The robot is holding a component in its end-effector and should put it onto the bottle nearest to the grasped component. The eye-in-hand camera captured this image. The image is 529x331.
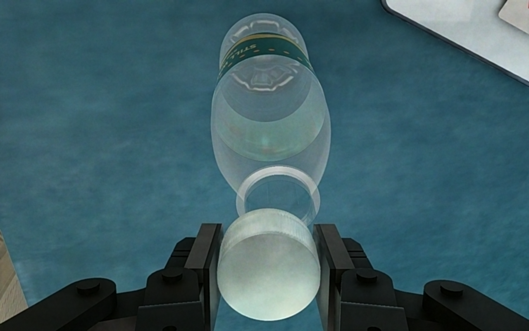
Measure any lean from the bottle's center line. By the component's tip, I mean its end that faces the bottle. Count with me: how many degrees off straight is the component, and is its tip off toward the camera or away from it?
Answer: 8 degrees, away from the camera.
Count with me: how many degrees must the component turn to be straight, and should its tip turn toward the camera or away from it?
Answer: 8 degrees, toward the camera.
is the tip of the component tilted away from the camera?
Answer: yes
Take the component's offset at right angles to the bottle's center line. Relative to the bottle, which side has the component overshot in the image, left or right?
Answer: Left
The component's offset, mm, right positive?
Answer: -4.8 mm
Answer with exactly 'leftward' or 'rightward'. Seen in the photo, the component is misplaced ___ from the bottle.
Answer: leftward
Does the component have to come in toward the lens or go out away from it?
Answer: in
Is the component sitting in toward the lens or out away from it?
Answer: out
